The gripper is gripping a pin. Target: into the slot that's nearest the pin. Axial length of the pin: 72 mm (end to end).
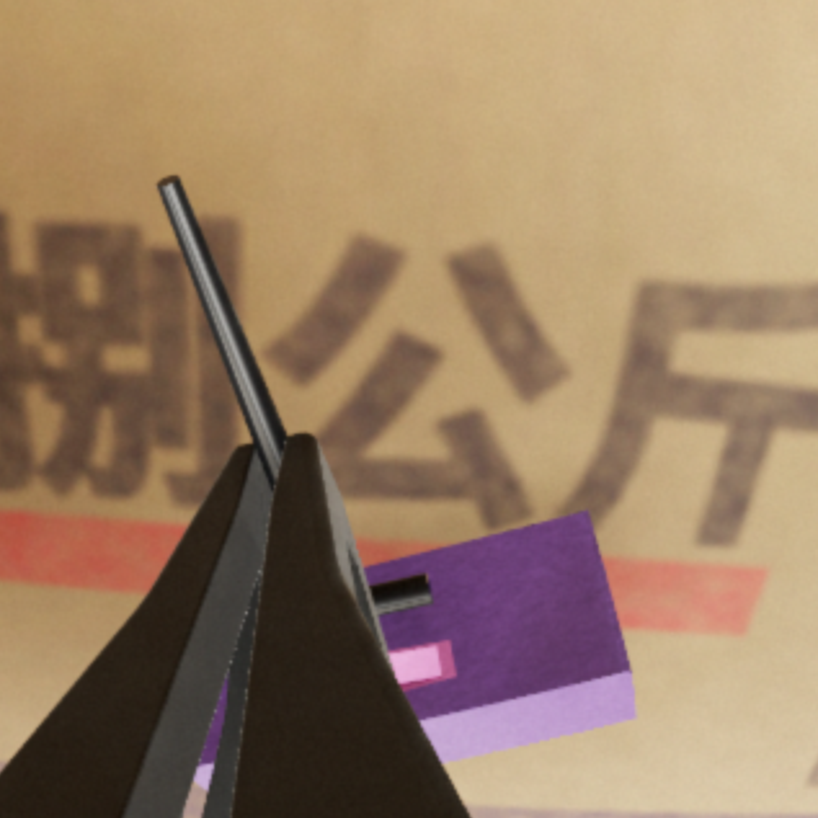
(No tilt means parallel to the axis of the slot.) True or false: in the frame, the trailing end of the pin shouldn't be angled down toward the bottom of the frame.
False
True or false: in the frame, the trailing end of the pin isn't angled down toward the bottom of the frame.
True
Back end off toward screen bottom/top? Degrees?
Toward screen top, 15.5°
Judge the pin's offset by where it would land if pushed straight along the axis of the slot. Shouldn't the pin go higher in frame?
Yes
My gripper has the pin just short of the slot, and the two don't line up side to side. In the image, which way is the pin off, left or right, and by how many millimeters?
Right, 4.7 mm
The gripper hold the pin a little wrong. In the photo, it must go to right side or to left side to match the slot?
Left side
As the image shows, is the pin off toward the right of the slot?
Yes
